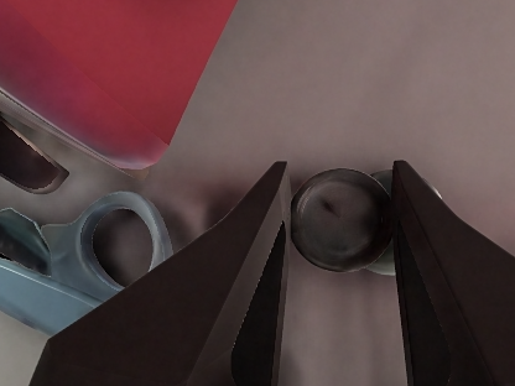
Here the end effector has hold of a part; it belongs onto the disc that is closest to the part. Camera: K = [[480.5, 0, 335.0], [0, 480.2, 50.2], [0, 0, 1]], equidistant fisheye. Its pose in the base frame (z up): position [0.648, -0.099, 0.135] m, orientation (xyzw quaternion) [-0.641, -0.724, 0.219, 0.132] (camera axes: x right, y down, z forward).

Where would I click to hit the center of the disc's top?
(393, 220)
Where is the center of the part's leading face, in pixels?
(341, 220)
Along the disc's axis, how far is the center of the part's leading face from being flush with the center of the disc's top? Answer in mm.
Unclear from nearly end-on: roughly 0 to 11 mm. A side view would help.
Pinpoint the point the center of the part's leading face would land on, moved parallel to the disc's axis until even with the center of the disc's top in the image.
(344, 225)
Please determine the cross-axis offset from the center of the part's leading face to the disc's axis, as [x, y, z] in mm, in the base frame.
[-2.9, 13.0, 0.0]
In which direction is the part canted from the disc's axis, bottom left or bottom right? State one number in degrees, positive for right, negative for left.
-4
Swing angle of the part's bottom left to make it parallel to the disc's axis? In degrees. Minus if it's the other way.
-4
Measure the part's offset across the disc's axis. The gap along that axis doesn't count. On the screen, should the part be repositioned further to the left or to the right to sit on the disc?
It should be repositioned further to the right.
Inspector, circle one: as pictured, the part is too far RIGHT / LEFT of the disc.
Left
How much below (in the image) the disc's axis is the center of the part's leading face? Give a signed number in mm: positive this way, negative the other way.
1.0
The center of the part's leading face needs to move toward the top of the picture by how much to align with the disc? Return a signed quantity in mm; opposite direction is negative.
1.0
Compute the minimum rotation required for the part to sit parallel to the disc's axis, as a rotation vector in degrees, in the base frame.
[4, 0, 0]
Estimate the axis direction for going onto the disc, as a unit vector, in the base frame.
[0.00, 0.00, -1.00]
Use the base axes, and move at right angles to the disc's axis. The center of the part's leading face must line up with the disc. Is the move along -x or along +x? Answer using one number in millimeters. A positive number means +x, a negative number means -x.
-2.9
